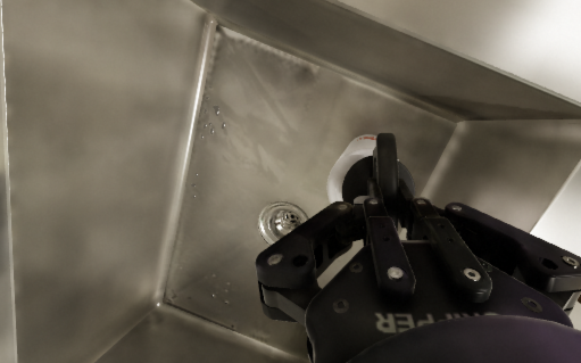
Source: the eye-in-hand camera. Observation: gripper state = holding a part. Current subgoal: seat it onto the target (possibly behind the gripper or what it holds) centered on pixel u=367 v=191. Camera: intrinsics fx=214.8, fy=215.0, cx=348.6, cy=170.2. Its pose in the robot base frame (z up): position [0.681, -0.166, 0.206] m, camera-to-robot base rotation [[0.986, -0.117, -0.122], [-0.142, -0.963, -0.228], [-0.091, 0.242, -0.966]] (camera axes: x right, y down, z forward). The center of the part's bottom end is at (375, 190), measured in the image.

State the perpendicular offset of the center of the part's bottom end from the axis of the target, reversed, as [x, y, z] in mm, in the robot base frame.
[-8.8, -4.1, 0.0]
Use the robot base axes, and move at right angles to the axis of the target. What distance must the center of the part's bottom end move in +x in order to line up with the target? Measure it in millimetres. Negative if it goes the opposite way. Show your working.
Move right ≈ -8.4 mm, along [1.00, -0.09, 0.00]
Move away from the camera ≈ 4.8 mm, along [-0.09, -1.00, 0.00]
x: -8.4 × 1.0 + 4.8 × -0.09 = -8.8 mm
So: -8.8
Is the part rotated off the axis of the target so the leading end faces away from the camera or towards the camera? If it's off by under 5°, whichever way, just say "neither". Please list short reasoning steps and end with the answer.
Leading end at (375, 190)
50 mm back along its center line: (384, 192)
If it were straight, that would be at (377, 211)
The difference has a component of 17.0 px towards the camera
At about 1.19 px/mm, that's 17.0 / 1.19 = 14.3 mm
Its tail end leans asin(14.3 / 50) = 17° that way, so its leading end points away from the camera
So: away
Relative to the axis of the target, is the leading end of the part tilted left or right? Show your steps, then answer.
Leading end at (375, 190)
50 mm back along its center line: (384, 192)
If it were straight, that would be at (377, 211)
The difference has a component of 7.6 px right
At about 1.28 px/mm, that's 7.6 / 1.28 = 5.9 mm
Its tail end leans asin(5.9 / 50) = 7° that way, so its leading end points left
So: left
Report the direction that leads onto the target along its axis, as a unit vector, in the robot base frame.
[0.00, 0.00, -1.00]
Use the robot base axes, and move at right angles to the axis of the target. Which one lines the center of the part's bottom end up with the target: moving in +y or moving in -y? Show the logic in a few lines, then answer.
Move right ≈ -8.4 mm, along [1.00, -0.09, 0.00]
Move away from the camera ≈ 4.8 mm, along [-0.09, -1.00, 0.00]
y: -8.4 × -0.09 + 4.8 × -1.0 = -4.0 mm
So: -y
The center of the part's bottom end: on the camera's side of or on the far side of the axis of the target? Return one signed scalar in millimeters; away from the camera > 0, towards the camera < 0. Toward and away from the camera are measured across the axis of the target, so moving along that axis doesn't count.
-4.8
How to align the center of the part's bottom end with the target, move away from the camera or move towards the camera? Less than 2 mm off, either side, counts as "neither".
away
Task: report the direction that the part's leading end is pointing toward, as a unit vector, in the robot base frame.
[-0.14, -0.27, -0.95]
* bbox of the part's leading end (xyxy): [341, 156, 409, 224]
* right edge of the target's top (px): (408, 190)
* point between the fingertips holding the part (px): (384, 189)
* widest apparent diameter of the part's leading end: 68 px
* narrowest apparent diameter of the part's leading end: 67 px
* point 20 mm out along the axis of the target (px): (367, 197)
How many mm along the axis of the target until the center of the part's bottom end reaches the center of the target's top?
Unclear from this far: roughly 0 to 23 mm. A closer look would help.
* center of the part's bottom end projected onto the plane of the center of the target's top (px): (375, 186)
